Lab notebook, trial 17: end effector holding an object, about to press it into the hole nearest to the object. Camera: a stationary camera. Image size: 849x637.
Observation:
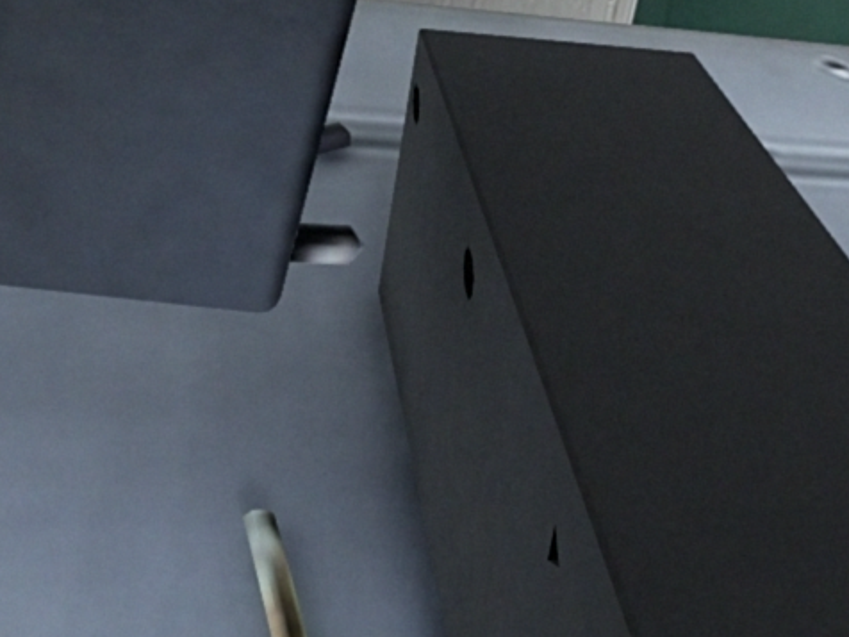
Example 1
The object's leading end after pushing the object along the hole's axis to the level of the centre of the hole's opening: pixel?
(462, 250)
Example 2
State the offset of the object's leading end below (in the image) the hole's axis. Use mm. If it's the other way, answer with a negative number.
-2.1
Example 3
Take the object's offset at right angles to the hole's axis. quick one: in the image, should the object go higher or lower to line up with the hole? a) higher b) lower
b
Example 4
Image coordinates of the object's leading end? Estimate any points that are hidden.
(365, 246)
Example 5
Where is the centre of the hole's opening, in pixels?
(468, 273)
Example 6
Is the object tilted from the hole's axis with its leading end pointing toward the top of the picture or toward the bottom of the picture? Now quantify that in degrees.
2.1° down
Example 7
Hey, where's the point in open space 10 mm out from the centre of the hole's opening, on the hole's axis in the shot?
(360, 269)
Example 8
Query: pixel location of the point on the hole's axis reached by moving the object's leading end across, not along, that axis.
(369, 269)
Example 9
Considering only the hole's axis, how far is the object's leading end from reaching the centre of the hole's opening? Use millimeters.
9.2 mm
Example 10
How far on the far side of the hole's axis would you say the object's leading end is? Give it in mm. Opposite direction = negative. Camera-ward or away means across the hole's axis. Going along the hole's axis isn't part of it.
3.5
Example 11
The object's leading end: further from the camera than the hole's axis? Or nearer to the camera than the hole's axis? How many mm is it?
3.5 mm further
